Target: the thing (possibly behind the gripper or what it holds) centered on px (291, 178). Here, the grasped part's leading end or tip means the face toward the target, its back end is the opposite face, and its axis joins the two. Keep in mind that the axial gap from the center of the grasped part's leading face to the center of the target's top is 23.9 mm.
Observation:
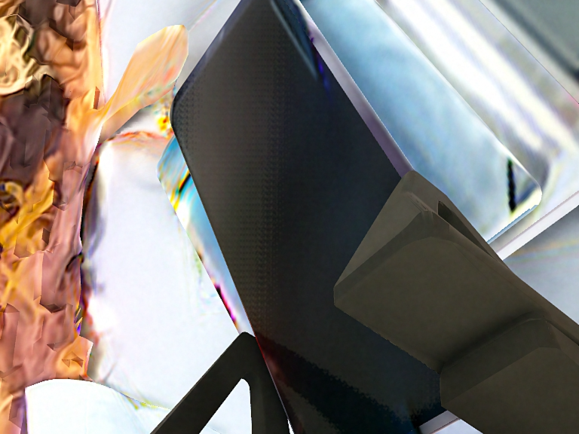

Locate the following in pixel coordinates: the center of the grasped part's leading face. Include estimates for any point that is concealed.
(302, 199)

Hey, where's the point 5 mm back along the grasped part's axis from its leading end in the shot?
(293, 197)

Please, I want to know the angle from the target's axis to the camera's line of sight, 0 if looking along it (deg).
41°

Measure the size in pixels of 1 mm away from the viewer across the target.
1.8

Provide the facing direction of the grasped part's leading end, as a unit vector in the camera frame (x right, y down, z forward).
[0.69, 0.10, 0.71]

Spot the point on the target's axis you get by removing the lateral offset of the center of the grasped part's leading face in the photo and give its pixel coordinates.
(251, 177)

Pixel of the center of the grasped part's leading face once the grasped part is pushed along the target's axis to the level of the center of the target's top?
(341, 199)

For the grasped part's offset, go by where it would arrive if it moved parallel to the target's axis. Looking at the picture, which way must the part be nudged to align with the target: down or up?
Up

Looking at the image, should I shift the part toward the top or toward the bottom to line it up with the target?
Shift it toward the top of the image.

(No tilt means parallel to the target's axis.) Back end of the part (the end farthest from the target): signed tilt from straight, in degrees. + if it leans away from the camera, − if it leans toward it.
4°

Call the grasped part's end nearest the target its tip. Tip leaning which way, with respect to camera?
Toward the camera.

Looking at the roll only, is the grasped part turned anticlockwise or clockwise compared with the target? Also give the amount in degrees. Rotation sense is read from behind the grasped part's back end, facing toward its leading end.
Clockwise, 1°

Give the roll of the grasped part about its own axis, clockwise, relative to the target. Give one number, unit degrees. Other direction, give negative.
1

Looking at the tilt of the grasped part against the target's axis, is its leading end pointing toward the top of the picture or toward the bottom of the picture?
Down

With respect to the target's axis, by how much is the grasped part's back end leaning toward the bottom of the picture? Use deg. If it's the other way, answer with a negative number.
-7

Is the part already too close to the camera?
Yes

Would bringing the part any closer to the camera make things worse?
Yes
